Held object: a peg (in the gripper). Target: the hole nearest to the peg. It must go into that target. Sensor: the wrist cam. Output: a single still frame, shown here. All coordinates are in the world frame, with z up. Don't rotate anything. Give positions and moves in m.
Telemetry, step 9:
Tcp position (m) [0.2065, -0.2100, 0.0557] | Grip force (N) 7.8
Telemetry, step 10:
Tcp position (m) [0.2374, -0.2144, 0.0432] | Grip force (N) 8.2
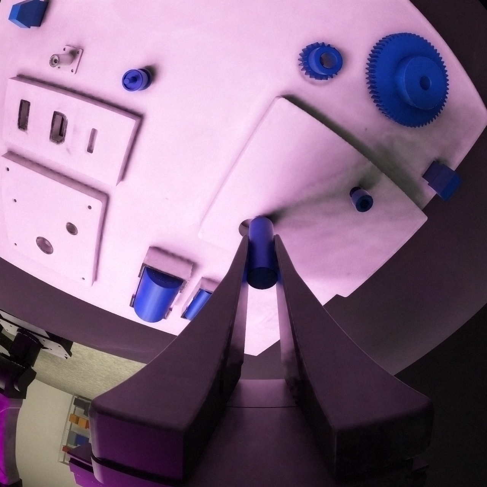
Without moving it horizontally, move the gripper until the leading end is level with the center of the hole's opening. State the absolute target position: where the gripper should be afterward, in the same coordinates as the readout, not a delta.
[0.2374, -0.2144, 0.0405]
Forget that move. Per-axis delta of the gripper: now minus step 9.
[0.0309, -0.0044, -0.0125]
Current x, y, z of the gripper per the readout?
[0.2374, -0.2144, 0.0432]
